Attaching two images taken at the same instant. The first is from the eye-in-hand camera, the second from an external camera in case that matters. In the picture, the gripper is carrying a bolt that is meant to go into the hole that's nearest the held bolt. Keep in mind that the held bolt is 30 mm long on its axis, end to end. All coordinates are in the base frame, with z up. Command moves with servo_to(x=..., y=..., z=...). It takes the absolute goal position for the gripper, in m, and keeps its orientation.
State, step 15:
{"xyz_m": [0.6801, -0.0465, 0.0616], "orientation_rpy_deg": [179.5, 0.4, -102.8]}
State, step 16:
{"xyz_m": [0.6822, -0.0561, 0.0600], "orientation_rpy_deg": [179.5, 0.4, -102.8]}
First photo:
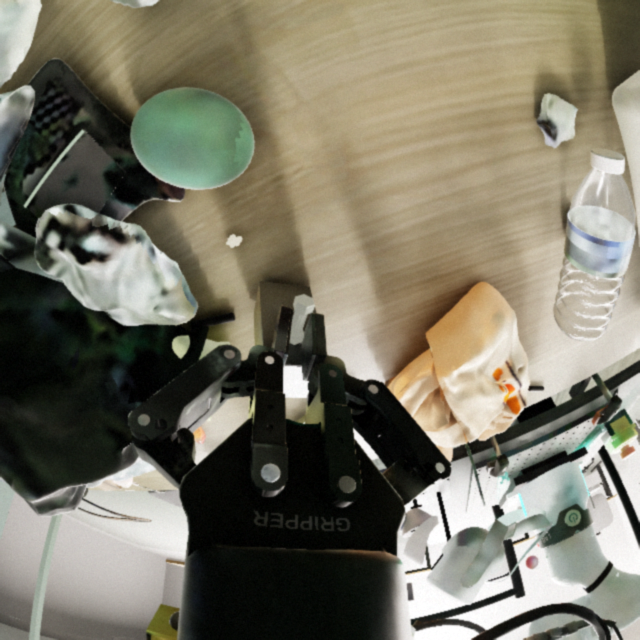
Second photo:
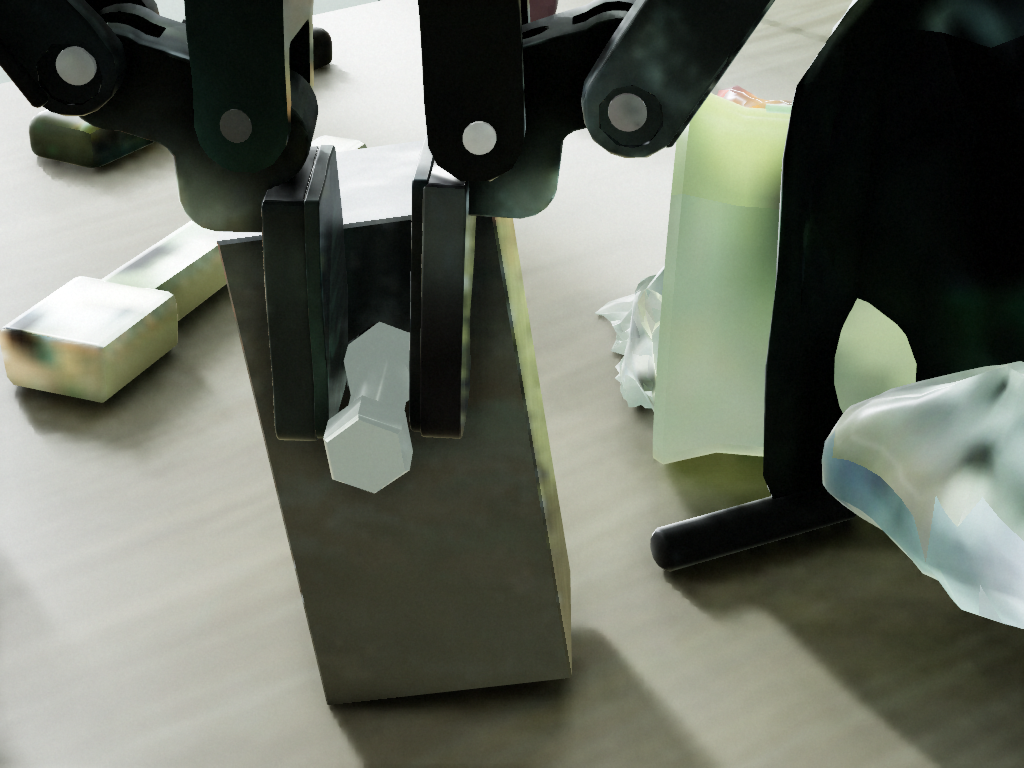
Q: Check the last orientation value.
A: [179.5, 0.4, -102.8]
